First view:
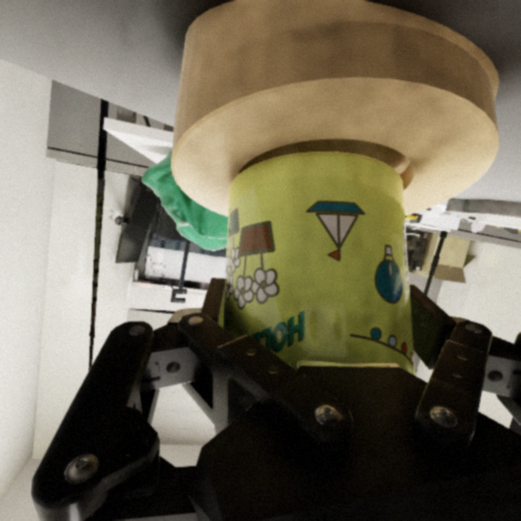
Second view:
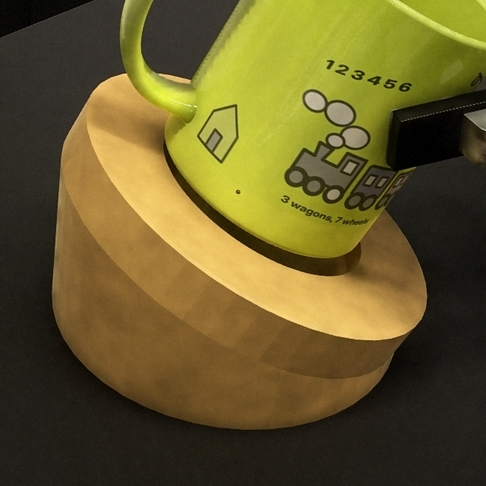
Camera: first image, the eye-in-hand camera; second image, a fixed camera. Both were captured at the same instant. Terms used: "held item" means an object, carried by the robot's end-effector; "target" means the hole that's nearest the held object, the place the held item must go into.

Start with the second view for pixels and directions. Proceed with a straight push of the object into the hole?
No. Move the object 0.0035 m to the right and 0.0021 m nearer to the camera. Then guide it straight in.

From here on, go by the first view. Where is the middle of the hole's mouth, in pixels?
[320, 186]

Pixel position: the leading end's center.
[312, 191]

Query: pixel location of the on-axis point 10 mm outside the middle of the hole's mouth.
[320, 205]

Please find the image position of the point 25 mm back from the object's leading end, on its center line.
[312, 239]

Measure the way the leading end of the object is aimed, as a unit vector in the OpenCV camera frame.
[0.02, -0.98, 0.19]

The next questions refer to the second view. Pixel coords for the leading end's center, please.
[261, 183]

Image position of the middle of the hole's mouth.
[264, 195]

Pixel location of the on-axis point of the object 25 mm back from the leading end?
[296, 131]

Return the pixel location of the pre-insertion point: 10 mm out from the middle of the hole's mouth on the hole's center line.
[278, 175]

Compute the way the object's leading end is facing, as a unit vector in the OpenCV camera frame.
[-0.50, 0.73, 0.46]

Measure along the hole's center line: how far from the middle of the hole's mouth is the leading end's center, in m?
0.0024 m

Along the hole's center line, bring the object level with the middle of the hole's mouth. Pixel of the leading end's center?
[258, 187]

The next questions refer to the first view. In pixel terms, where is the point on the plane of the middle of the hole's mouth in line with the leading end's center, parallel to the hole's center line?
[312, 187]

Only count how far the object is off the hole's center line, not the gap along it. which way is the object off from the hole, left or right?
left

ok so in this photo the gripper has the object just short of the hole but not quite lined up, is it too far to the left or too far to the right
too far to the left
